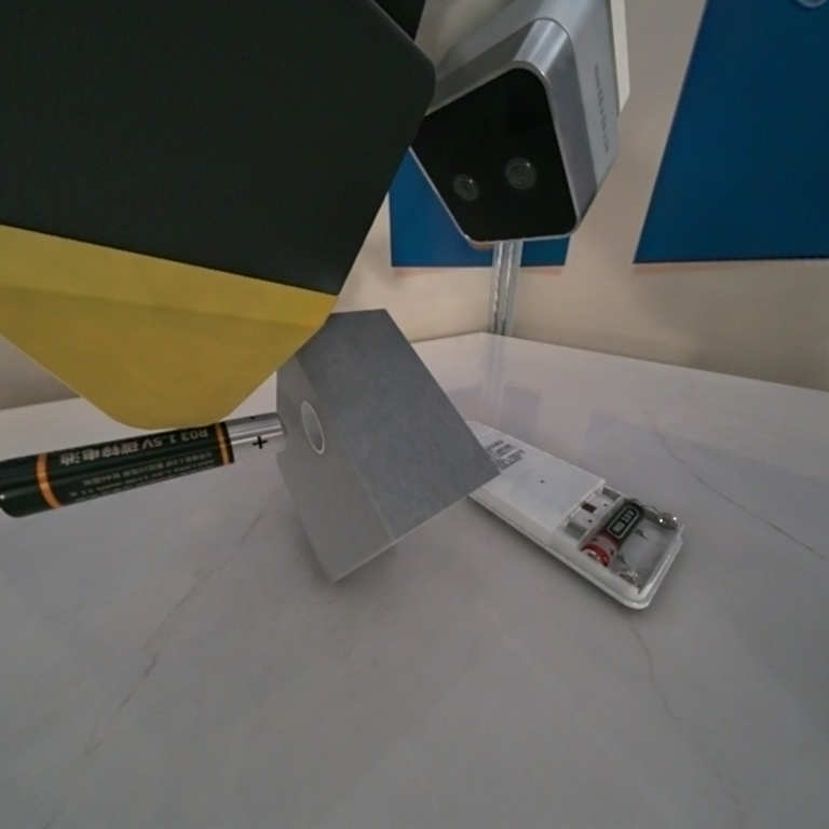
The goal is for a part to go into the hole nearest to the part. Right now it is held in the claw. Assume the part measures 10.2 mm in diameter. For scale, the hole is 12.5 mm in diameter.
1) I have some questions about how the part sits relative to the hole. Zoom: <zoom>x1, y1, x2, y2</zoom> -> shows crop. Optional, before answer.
<zoom>80, 250, 410, 580</zoom>
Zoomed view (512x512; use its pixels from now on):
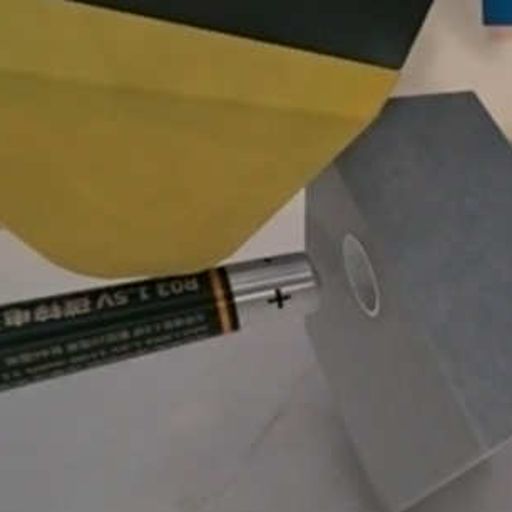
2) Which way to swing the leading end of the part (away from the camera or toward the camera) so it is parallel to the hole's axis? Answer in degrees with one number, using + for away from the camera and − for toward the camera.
-2
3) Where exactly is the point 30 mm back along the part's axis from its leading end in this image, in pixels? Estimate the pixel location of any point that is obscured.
x=71, y=332
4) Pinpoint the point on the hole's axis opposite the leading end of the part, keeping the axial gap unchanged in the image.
x=325, y=286
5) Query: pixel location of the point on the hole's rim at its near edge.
x=371, y=273
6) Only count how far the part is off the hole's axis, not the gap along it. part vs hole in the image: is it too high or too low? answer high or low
high
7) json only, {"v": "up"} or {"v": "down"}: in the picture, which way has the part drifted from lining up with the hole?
{"v": "up"}
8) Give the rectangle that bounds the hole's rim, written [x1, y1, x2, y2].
[345, 240, 376, 311]
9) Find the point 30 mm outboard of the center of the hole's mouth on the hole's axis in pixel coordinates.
x=136, y=345
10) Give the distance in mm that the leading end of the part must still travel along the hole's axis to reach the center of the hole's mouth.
5.8 mm
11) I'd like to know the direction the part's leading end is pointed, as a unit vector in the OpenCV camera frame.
[0.78, -0.19, 0.59]
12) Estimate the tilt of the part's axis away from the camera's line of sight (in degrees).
77°
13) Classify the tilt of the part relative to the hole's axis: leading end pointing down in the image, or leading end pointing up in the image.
down
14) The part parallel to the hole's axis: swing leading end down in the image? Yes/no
no
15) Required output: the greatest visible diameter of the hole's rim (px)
75 px
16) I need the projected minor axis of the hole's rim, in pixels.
21 px
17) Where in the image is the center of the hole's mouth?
x=360, y=276
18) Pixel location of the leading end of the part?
x=318, y=279
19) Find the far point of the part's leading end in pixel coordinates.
x=311, y=281
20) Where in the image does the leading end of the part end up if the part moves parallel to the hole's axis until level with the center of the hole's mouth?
x=352, y=269
